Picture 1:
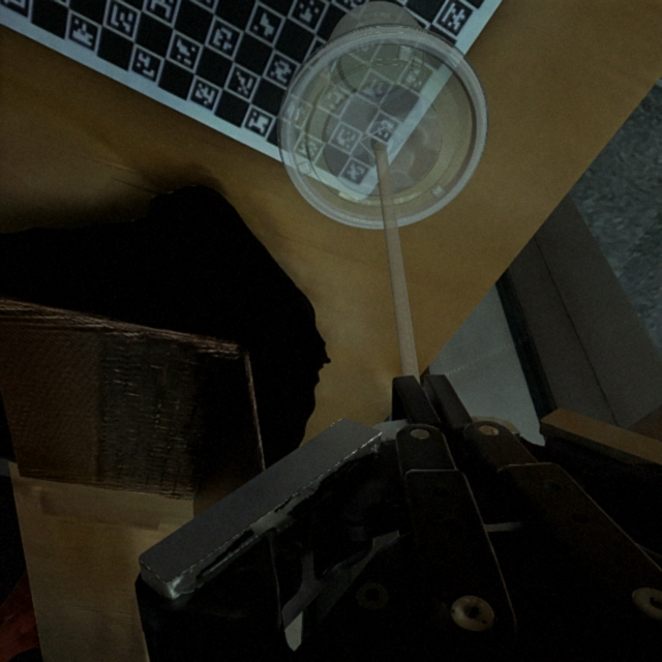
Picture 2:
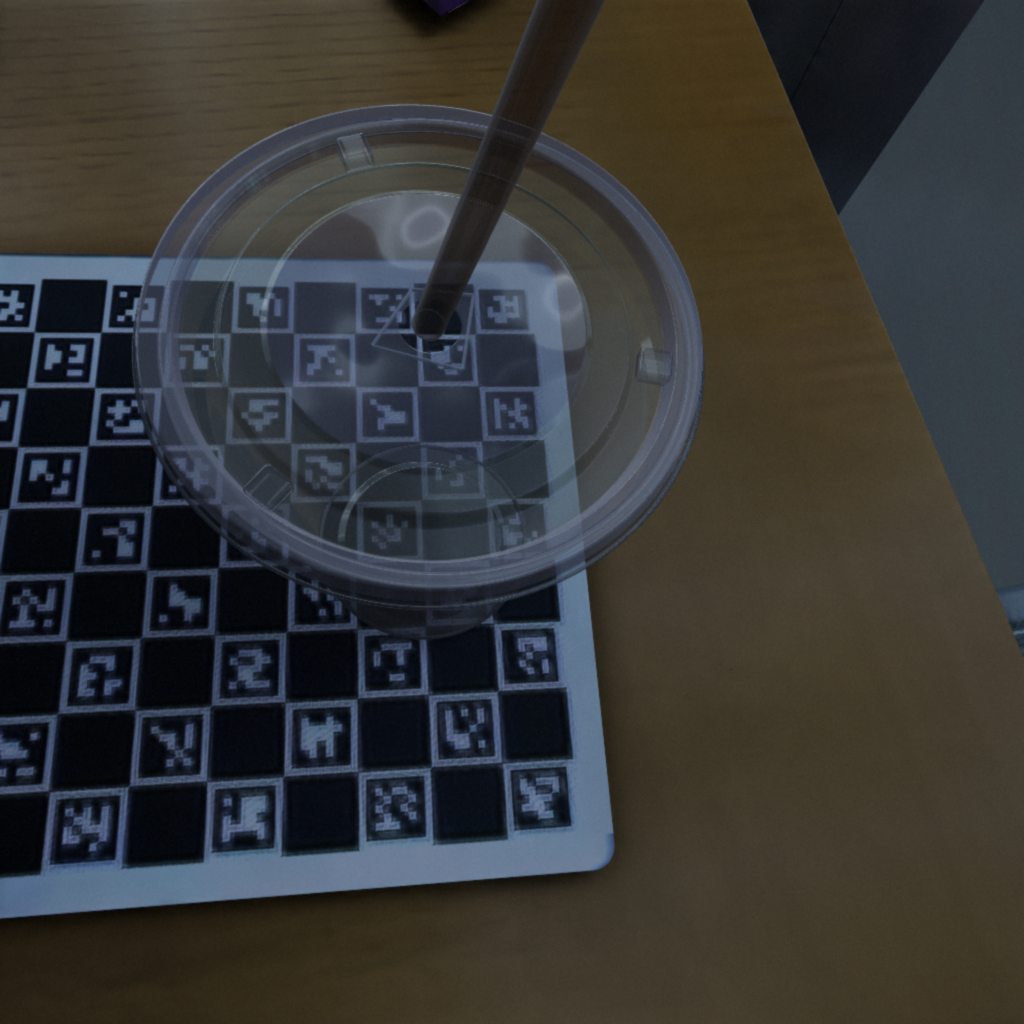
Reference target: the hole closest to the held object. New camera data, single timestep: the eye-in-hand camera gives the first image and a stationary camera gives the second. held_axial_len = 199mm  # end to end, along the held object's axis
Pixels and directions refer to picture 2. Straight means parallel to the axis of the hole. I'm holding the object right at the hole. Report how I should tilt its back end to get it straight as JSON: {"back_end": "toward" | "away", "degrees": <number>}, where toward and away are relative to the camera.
{"back_end": "away", "degrees": 9}
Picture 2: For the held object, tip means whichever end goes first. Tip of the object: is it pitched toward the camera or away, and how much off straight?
Away, 9°
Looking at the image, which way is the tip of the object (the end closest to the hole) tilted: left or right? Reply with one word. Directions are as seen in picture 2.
left
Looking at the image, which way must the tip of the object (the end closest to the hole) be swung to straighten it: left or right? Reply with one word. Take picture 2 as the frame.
right
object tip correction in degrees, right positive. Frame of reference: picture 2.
9
